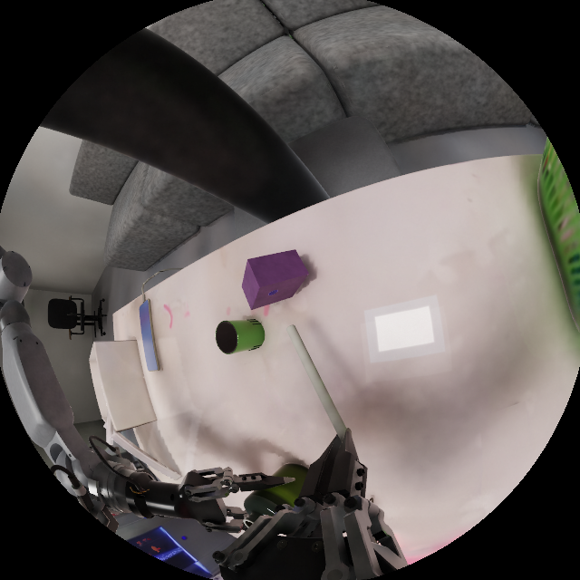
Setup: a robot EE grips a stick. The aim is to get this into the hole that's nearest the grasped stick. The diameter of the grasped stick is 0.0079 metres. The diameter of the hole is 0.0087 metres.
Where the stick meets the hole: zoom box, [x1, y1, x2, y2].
[230, 280, 330, 380]
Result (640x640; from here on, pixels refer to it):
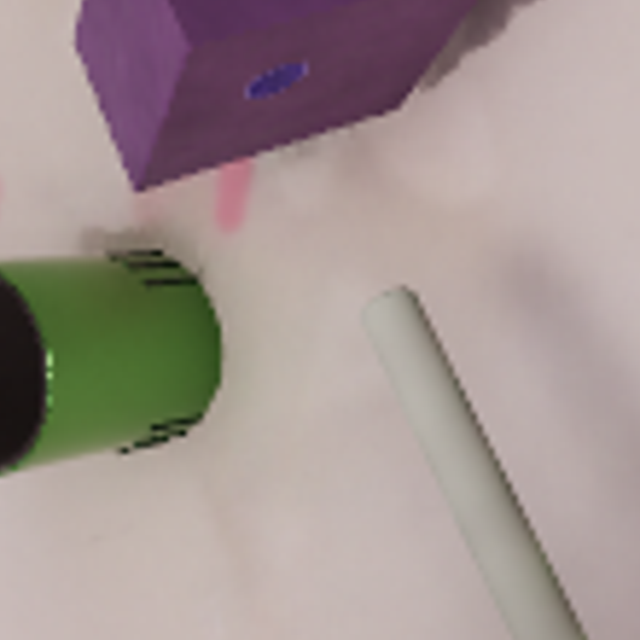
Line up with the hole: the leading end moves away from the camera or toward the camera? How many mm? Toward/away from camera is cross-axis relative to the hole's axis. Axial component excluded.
Hard to tell from this view: probably between 4.0 mm toward and 6.0 mm away. I'd look again from closer, or from another side.
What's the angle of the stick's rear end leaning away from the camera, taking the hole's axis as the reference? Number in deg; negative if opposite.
-11.0
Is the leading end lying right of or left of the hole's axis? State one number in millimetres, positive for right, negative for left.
0.7
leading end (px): (386, 302)
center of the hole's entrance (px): (276, 80)
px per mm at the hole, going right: 7.3
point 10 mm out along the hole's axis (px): (305, 144)
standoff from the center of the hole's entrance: 34.2 mm
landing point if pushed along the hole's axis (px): (278, 74)
